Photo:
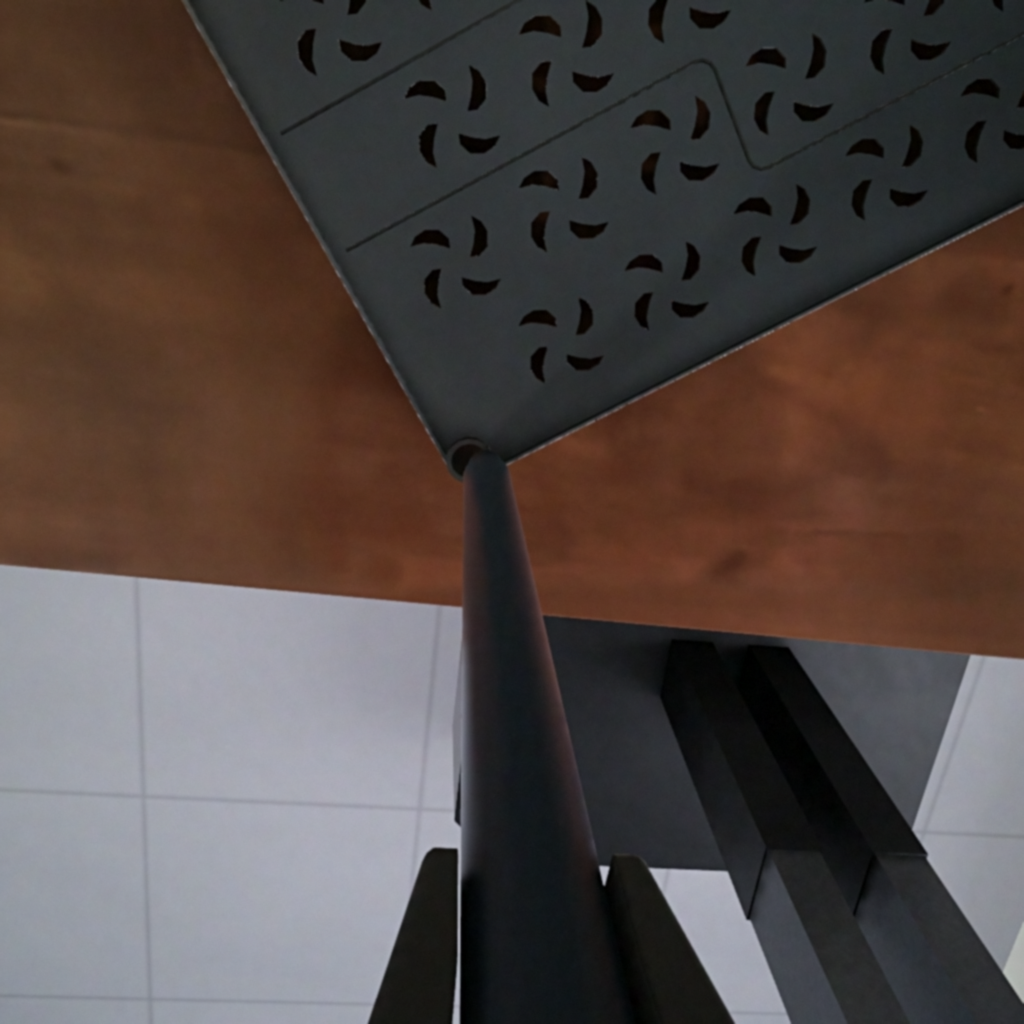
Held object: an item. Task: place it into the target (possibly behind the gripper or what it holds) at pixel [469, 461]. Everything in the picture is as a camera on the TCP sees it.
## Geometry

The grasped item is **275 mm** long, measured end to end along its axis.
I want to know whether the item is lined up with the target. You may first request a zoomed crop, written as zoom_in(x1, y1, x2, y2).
zoom_in(400, 430, 530, 560)
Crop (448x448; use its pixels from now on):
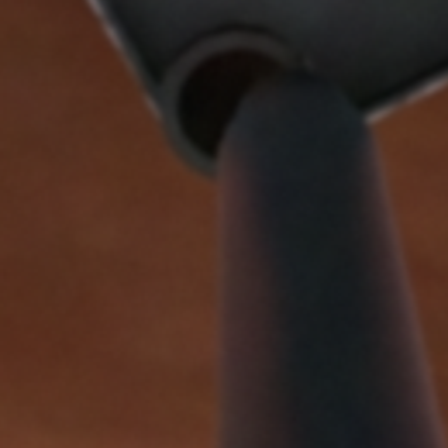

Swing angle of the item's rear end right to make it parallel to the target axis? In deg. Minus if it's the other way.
1

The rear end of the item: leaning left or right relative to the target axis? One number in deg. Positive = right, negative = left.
-1

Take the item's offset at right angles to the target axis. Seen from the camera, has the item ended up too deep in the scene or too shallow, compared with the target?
Too deep

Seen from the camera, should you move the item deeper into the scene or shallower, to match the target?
Shallower

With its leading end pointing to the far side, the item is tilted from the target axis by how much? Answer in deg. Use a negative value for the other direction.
8

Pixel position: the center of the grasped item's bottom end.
[295, 129]

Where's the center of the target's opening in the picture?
[239, 107]

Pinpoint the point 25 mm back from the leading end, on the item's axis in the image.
[300, 181]

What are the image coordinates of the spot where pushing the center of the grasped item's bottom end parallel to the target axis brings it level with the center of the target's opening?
[294, 123]

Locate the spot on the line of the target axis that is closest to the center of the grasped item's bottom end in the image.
[239, 113]
